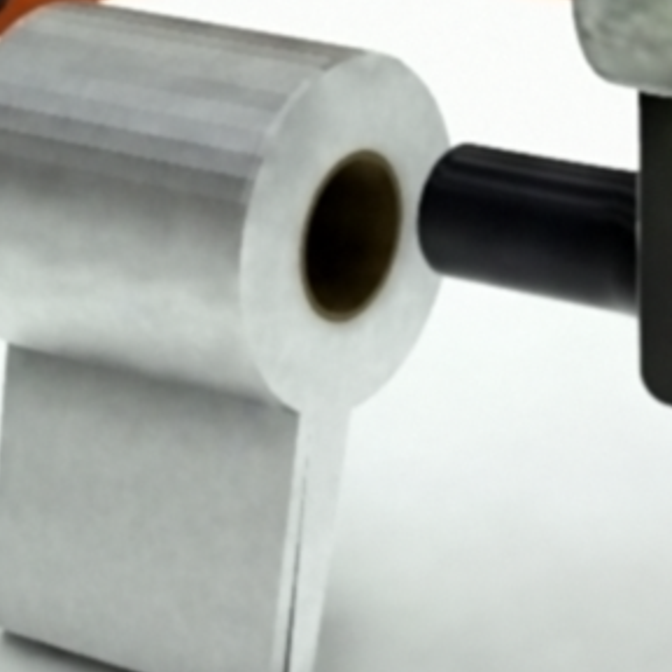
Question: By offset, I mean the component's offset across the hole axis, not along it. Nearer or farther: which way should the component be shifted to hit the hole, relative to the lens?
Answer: Farther
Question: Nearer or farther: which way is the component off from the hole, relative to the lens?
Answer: Nearer
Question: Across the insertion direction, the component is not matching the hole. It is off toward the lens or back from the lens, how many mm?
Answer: Toward the lens, 3.7 mm.
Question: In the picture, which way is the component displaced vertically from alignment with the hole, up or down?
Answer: Up
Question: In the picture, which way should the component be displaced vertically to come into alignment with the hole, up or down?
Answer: Down
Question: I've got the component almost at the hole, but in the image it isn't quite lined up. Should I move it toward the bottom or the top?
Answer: bottom
